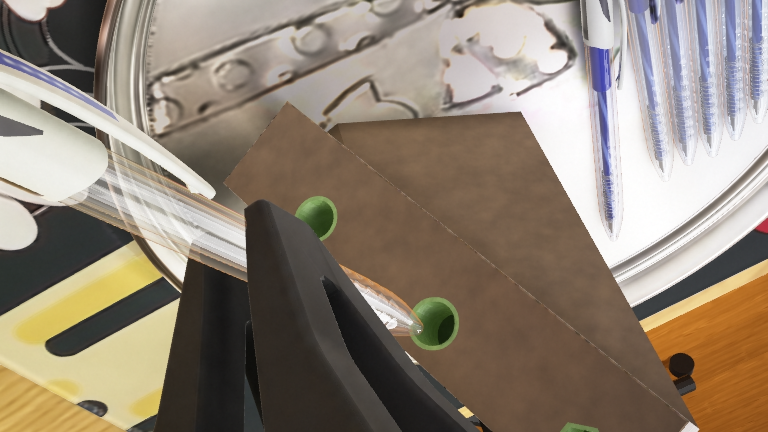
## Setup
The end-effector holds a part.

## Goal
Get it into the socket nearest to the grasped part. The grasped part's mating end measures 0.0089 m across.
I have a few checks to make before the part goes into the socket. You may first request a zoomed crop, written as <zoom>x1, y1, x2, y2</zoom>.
<zoom>340, 260, 490, 410</zoom>
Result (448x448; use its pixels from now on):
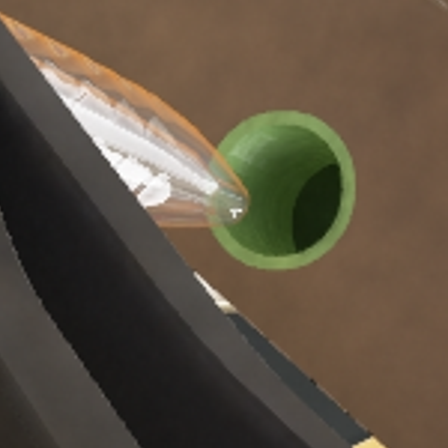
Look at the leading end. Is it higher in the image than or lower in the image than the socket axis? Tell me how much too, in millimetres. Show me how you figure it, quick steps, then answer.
Leading end at [227, 202], socket at [279, 189]
Gap along the axis ≈ 6.8 mm
Pushed straight in, it lands at [259, 215]
Its miss has a component of 31.6 px down in the image
Scale that way ≈ 13.27 px/mm
Offset = 31.6 / 13.27 = 2.4 mm
=> Lower, 2.4 mm
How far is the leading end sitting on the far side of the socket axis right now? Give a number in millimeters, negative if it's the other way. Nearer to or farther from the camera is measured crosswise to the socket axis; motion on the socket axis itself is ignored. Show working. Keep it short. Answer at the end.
Leading end at [227, 202], socket at [279, 189]
Gap along the axis ≈ 6.8 mm
Pushed straight in, it lands at [259, 215]
Its miss has a component of 7.7 px away from the camera
Scale that way ≈ 12.34 px/mm
Offset = 7.7 / 12.34 = 0.6 mm
=> 0.6
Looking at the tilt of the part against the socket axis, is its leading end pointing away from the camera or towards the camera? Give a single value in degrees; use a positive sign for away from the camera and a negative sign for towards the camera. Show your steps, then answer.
If it were straight, the part would be seen about 22° from end-on
It's seen about 27° from end-on
Its back end leans 27 - 22 = 5° away from the camera, so its leading end points towards the camera
=> -5
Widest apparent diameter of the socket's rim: 135 px
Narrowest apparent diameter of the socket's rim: 124 px
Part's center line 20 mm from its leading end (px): [103, 144]
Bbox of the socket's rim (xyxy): [216, 123, 342, 256]
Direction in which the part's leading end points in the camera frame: [0.44, 0.30, 0.84]
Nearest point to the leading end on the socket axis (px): [247, 175]
